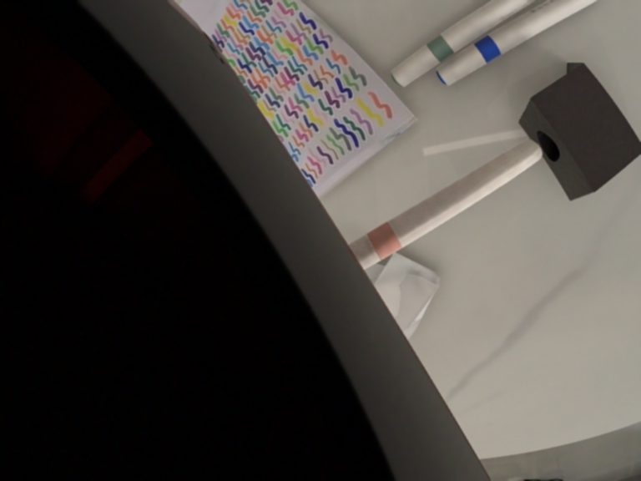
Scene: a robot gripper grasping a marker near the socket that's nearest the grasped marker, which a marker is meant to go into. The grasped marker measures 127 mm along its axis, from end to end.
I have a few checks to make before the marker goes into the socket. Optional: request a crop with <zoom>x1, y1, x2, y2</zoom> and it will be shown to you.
<zoom>470, 100, 620, 250</zoom>
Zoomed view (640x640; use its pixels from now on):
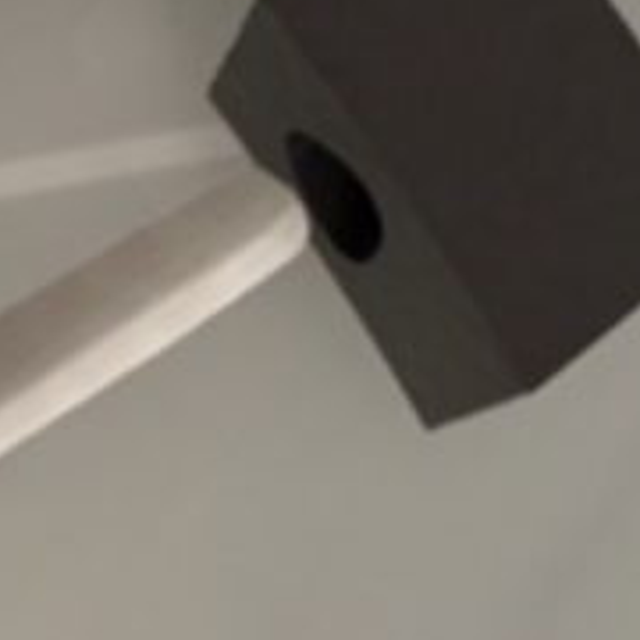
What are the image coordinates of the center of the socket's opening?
(335, 198)
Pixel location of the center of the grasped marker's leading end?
(277, 209)
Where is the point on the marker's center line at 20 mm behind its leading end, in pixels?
(158, 285)
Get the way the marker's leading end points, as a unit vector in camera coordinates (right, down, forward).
[0.85, -0.50, -0.16]
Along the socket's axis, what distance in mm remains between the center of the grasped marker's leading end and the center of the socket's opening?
10.9 mm
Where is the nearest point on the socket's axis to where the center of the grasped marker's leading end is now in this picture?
(273, 242)
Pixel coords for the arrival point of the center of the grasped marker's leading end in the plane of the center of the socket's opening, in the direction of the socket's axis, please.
(341, 164)
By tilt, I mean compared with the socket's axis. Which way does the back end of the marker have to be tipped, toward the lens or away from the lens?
Away from the lens
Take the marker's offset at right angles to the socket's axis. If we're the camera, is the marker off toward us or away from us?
toward us
